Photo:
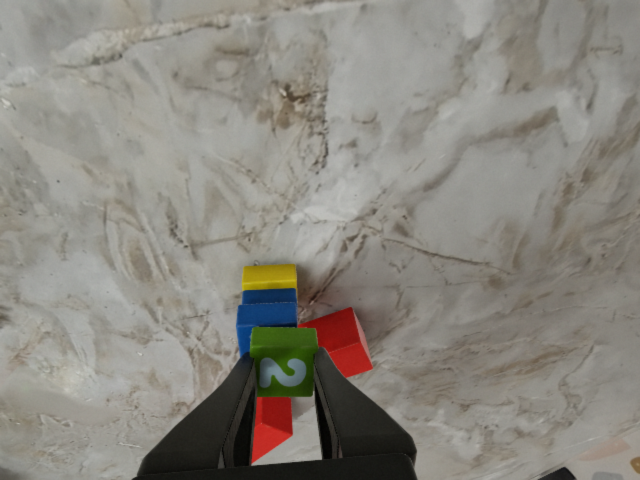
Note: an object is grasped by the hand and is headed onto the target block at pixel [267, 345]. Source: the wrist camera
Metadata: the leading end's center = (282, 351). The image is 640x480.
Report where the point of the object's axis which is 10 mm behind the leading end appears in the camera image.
(282, 366)
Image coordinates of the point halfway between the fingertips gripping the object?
(282, 359)
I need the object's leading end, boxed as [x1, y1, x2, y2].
[250, 325, 316, 375]
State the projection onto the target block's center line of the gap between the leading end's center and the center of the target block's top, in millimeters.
4.8 mm
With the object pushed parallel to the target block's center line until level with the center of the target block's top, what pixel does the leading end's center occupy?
(282, 343)
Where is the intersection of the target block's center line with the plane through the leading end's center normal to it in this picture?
(267, 353)
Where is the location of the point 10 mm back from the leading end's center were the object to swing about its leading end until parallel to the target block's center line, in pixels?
(283, 369)
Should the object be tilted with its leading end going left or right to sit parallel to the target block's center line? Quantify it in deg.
Left, 1°
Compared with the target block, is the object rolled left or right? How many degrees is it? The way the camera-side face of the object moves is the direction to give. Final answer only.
Right, 5°
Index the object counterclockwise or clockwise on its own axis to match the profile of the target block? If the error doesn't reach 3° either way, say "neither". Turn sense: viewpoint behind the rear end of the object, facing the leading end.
Counterclockwise
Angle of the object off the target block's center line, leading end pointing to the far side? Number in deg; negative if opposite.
11
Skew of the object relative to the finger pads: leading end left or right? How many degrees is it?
0°
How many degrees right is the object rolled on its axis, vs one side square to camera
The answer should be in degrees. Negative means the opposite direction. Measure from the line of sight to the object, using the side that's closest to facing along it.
3
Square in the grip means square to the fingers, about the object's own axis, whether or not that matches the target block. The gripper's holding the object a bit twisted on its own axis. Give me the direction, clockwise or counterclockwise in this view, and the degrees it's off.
Clockwise, 6°
